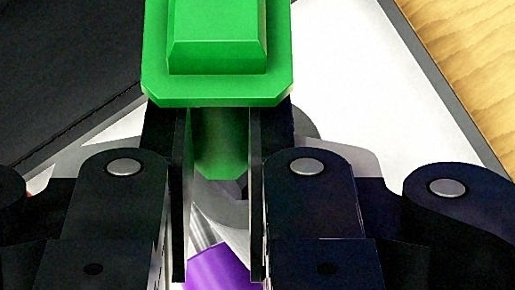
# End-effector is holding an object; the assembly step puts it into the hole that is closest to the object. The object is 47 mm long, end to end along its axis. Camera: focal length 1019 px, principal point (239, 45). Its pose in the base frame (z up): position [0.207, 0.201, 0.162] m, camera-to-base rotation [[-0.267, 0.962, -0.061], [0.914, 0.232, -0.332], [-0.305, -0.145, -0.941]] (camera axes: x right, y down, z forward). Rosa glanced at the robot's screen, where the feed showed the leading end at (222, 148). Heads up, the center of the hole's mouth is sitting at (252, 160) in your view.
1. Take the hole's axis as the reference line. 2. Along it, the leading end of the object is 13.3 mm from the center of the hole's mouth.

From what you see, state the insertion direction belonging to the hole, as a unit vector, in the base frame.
[0.31, 0.00, -0.95]

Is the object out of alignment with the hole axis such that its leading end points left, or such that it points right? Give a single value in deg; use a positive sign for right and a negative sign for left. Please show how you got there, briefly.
Leading end at (222, 148)
30 mm back along its center line: (218, 64)
If it were straight, that would be at (181, 86)
The difference has a component of 36.0 px right
At about 5.95 px/mm, that's 36.0 / 5.95 = 6.1 mm
Its rear end leans asin(6.1 / 30) = 12° that way, so its leading end points left
So: -12

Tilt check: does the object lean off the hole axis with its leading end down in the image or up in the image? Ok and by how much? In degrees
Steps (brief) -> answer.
Leading end at (222, 148)
30 mm back along its center line: (218, 64)
If it were straight, that would be at (181, 86)
The difference has a component of 20.5 px up in the image
At about 5.55 px/mm, that's 20.5 / 5.55 = 3.7 mm
Its rear end leans asin(3.7 / 30) = 7° that way, so its leading end points down in the image
So: 7 deg down

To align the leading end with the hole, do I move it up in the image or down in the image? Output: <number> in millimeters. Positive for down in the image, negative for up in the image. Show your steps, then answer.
Leading end at (222, 148), hole at (252, 160)
Gap along the axis ≈ 13.3 mm
Pushed straight in, it lands at (237, 171)
Its miss has a component of 10.1 px down in the image
Scale that way ≈ 4.73 px/mm
Offset = 10.1 / 4.73 = 2.1 mm
So: -2.1

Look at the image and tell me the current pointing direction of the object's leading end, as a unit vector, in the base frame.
[0.47, -0.15, -0.87]

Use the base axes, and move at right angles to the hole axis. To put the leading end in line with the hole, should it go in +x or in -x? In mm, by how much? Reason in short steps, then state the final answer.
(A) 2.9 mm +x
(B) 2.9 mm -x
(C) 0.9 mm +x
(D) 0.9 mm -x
Move right ≈ 3.1 mm, along [-0.34, 0.93, -0.11]
Move down in the image ≈ -2.1 mm, along [0.89, 0.35, 0.29]
x: 3.1 × -0.34 + -2.1 × 0.89 = -2.9 mm
So: B
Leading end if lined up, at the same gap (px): (238, 137)
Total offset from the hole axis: 3.8 mm
